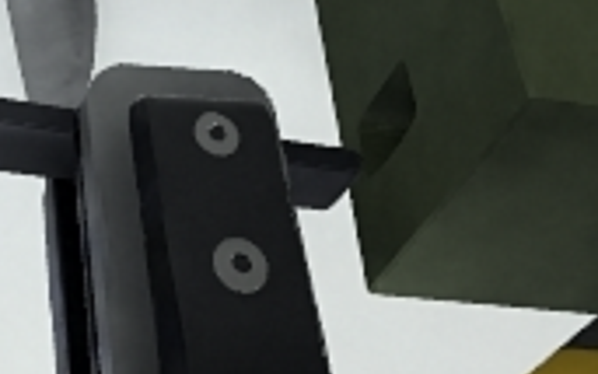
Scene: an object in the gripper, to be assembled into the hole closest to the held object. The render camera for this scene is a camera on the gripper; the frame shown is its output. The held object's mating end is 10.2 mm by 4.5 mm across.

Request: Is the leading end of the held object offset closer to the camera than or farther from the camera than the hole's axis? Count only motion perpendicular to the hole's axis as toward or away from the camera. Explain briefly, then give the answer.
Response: Leading end at (348, 183), hole at (386, 120)
Gap along the axis ≈ 2.3 mm
Pushed straight in, it lands at (366, 185)
Its miss has a component of 14.1 px farther from the camera
Scale that way ≈ 3.56 px/mm
Offset = 14.1 / 3.56 = 4.0 mm
Answer: farther
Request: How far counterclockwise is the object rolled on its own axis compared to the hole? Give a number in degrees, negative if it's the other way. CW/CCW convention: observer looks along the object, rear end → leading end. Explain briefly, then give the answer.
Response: Across its leading end, its midline runs from (347, 169) to (350, 197)
Matched to the hole, that would run from (347, 170) to (350, 196)
So it's rolled about 1° clockwise
Answer: -1
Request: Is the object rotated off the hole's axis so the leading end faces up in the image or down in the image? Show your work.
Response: Leading end at (348, 183)
30 mm back along its center line: (110, 138)
If it were straight, that would be at (108, 155)
The difference has a component of 16.7 px up in the image
At about 8.92 px/mm, that's 16.7 / 8.92 = 1.9 mm
Its rear end leans asin(1.9 / 30) = 4° that way, so its leading end points down in the image
Answer: down
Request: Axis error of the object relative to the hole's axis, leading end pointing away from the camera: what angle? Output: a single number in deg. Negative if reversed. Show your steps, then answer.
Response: If it were straight, the object would be seen about 66° from end-on
It's seen about 67° from end-on
Its rear end leans 67 - 66 = 1° farther from the camera, so its leading end points closer to the camera
Answer: -1
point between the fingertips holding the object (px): (151, 129)
